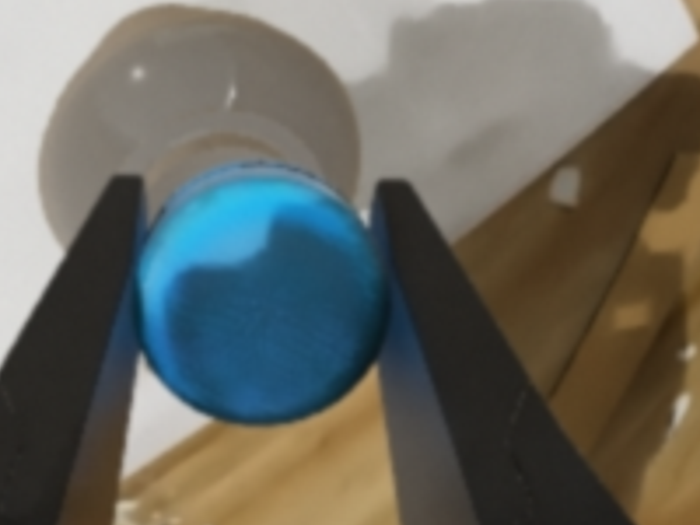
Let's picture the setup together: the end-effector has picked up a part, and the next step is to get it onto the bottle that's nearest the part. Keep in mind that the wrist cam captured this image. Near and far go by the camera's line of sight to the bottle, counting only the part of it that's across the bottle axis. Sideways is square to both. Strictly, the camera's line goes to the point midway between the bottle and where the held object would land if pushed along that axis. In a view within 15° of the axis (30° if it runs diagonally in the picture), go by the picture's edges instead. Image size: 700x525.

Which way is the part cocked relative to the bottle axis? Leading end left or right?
right
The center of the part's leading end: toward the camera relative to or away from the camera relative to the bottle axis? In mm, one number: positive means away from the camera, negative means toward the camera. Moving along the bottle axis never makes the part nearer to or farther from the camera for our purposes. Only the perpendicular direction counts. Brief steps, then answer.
Leading end at x=258, y=278, bottle at x=227, y=237
Gap along the axis ≈ 6.8 mm
Pushed straight on, it lands at x=249, y=260
Its miss has a component of 30.8 px away from the camera
Scale that way ≈ 6.59 px/mm
Offset = 30.8 / 6.59 = 4.7 mm
=> 4.7
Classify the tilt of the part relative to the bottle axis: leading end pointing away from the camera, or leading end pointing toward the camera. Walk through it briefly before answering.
Leading end at x=258, y=278
10 mm back along its center line: x=262, y=297
If it were straight, that would be at x=272, y=307
The difference has a component of 12.9 px toward the camera
At about 7.25 px/mm, that's 12.9 / 7.25 = 1.8 mm
Its rear end leans asin(1.8 / 10) = 10° that way, so its leading end points away from the camera
=> away
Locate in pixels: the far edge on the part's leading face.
x=305, y=378
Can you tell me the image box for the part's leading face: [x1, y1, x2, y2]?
[140, 160, 374, 387]
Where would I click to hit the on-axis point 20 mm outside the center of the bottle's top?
x=251, y=290
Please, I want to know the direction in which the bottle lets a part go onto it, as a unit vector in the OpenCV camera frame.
[-0.20, -0.17, 0.97]
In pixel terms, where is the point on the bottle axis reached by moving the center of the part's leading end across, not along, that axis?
x=234, y=253
